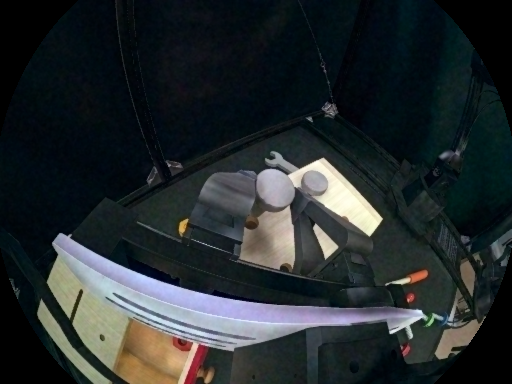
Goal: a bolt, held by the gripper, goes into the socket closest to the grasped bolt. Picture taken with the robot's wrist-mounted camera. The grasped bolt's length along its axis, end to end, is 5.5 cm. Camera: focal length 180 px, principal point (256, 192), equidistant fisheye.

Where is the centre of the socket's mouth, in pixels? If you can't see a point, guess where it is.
(251, 222)

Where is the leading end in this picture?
(254, 211)

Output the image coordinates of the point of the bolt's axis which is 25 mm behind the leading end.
(263, 201)

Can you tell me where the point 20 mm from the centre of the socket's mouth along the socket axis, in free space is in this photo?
(252, 213)

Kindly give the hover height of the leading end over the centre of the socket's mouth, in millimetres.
6

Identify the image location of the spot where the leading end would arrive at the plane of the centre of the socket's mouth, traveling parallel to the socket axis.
(254, 214)

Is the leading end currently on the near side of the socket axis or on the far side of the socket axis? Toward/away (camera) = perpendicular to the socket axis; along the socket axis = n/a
Far side

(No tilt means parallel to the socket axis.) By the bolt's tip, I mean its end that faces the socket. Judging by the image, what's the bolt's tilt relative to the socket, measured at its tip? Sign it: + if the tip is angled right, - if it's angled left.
-13°

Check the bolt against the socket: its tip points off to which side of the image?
Left

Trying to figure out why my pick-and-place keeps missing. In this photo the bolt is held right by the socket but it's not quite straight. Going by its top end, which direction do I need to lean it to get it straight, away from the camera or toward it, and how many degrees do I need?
Away from the camera, 7°

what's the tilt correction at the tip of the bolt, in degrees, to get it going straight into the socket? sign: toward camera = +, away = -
+7°
